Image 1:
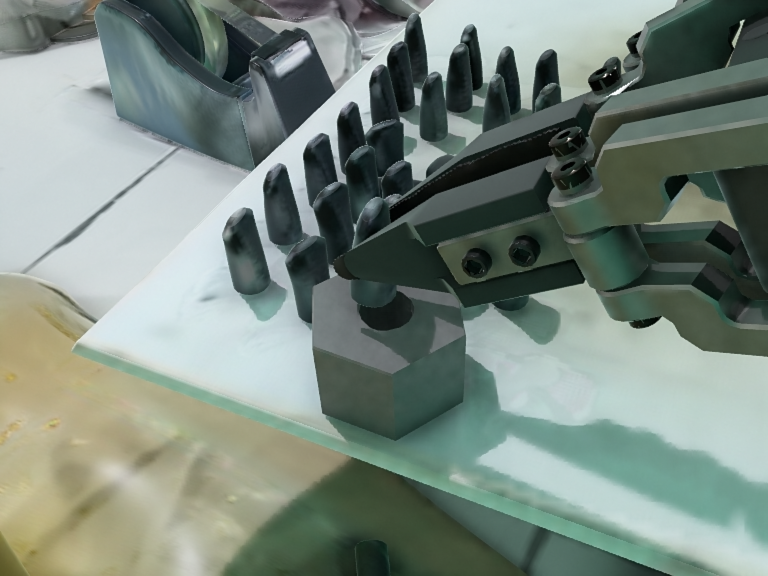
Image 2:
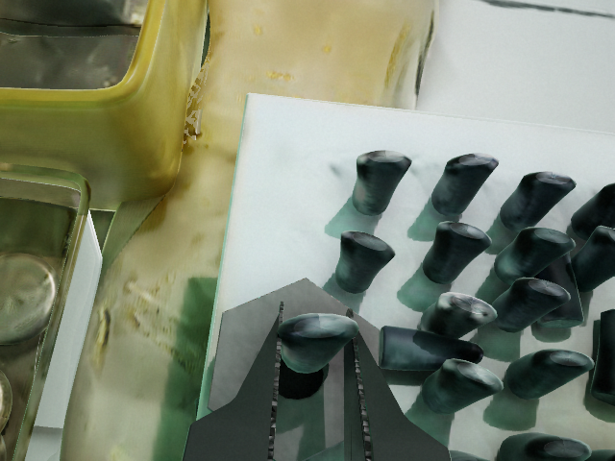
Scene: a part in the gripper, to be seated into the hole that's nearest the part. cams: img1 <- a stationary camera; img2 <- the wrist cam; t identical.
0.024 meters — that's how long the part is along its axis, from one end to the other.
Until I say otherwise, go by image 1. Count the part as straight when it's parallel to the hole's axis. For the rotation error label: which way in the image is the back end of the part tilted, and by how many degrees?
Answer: Right, 3°

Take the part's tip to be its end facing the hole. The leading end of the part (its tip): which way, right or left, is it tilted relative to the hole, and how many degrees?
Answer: Left, 3°

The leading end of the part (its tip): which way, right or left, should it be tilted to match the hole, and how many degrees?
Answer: Right, 3°

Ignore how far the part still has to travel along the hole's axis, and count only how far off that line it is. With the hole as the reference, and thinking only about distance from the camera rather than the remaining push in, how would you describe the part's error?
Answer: Further from the camera than the target

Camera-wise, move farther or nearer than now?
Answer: Nearer

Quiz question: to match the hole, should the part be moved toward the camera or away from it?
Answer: Toward it

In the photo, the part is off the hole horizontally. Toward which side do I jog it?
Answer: The right side

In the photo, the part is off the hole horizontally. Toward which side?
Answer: The left side

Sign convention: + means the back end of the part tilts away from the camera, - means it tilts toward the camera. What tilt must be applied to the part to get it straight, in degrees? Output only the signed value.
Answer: -2

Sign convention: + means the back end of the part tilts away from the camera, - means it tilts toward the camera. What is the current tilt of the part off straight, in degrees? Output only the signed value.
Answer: +2
